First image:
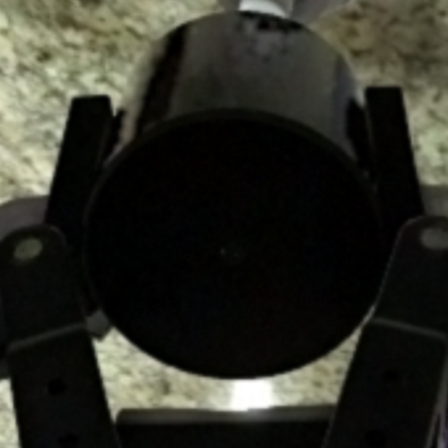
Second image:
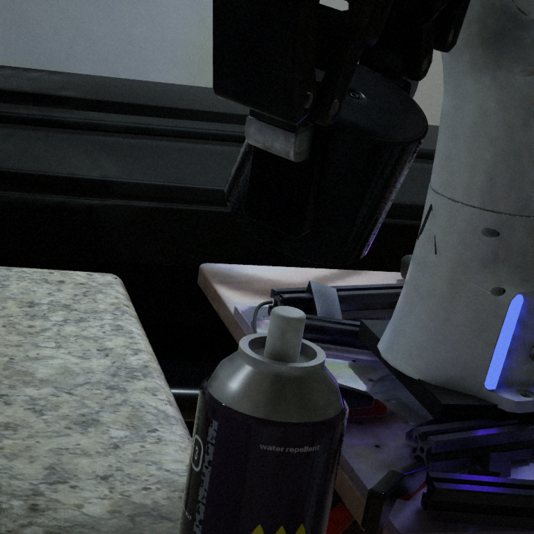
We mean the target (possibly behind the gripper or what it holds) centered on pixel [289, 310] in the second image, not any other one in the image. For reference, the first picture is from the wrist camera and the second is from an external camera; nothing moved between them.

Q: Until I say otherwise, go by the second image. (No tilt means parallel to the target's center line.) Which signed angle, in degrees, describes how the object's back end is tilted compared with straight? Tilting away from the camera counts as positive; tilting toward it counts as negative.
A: -15°
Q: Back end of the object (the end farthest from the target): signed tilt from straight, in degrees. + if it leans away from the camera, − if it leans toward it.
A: -15°
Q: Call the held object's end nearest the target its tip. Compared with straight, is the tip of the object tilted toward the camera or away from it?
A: The tip is tilted 15° away from the camera.
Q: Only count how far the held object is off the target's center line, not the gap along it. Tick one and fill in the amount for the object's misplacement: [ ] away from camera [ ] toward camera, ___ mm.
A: Away from camera, 1.1 mm
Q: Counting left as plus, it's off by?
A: 2.3 mm
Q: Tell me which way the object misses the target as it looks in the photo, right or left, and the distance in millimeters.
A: Left, 2.3 millimeters
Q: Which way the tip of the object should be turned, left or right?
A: It should be turned to the right.
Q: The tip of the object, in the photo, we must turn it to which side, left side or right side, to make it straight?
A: right
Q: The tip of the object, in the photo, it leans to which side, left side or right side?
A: left
